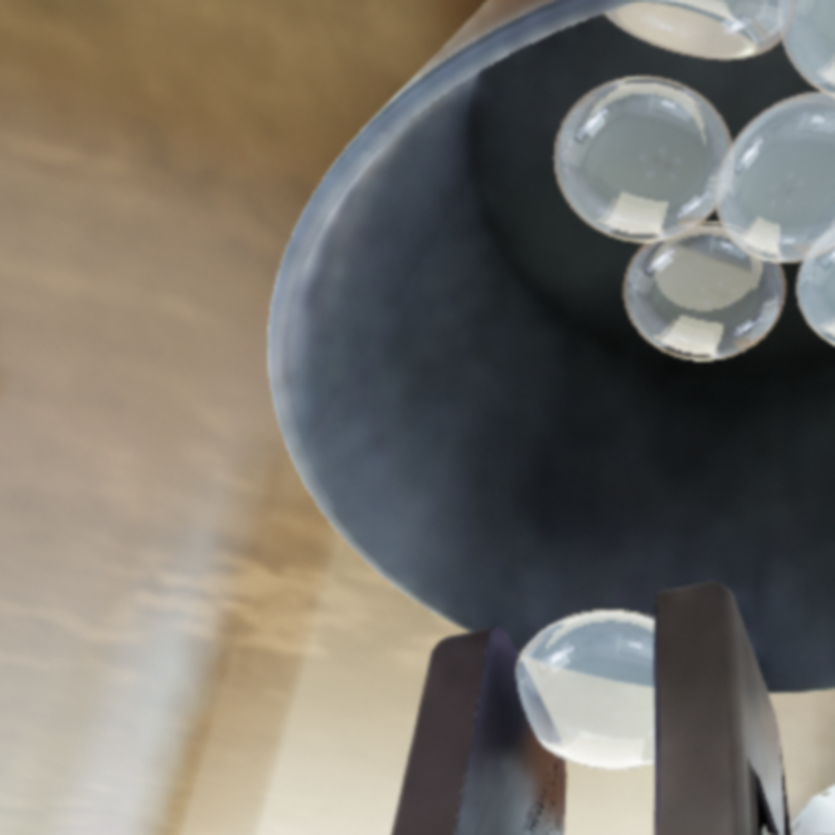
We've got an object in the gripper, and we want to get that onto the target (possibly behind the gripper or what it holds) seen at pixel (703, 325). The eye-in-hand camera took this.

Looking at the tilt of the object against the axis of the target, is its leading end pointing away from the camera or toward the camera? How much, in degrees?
Away, 12.2°
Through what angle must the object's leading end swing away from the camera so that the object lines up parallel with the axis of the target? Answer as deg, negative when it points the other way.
-12.2
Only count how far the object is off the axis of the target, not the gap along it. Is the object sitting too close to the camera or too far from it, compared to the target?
Too far
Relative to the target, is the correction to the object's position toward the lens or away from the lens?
Toward the lens
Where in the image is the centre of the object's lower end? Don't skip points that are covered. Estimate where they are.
[613, 664]
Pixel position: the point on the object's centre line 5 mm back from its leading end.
[611, 703]
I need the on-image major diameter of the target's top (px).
99 px
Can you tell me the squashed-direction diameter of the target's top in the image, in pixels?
73 px
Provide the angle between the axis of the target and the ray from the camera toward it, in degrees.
42.7°
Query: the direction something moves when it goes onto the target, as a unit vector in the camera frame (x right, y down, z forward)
[0.05, -0.78, 0.63]
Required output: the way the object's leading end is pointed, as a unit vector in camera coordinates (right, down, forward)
[0.03, -0.63, 0.78]
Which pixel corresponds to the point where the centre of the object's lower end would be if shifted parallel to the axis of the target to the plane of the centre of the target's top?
[632, 369]
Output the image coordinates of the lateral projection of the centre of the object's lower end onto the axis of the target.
[700, 627]
